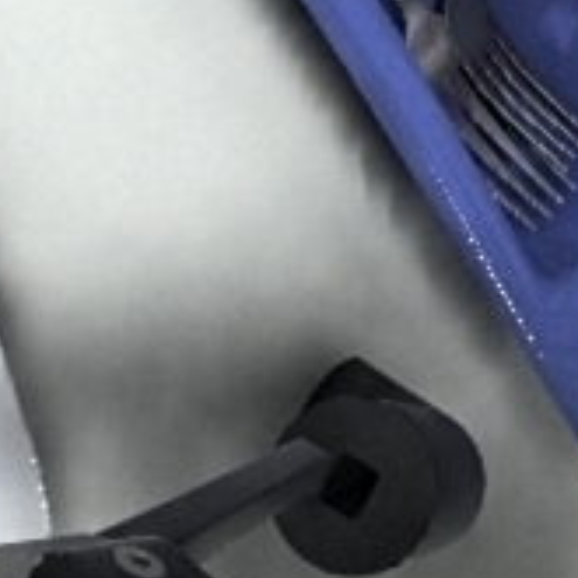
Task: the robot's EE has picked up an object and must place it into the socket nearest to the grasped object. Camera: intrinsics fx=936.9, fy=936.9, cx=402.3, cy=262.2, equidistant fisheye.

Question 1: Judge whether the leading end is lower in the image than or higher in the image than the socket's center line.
Higher
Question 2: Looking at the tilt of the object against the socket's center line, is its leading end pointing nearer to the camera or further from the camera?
Further
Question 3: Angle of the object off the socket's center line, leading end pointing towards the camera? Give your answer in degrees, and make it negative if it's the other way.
-3
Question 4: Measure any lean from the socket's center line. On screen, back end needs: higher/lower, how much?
Higher, 11°
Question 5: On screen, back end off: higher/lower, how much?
Lower, 11°
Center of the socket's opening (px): (349, 486)
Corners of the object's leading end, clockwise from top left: (299, 435), (332, 454), (314, 491), (281, 472)
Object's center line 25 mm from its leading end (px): (260, 491)
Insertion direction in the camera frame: [0.30, 0.19, 0.93]
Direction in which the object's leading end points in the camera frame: [0.23, 0.01, 0.97]
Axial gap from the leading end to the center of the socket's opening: 18.9 mm
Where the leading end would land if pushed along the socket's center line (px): (341, 463)
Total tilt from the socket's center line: 12°
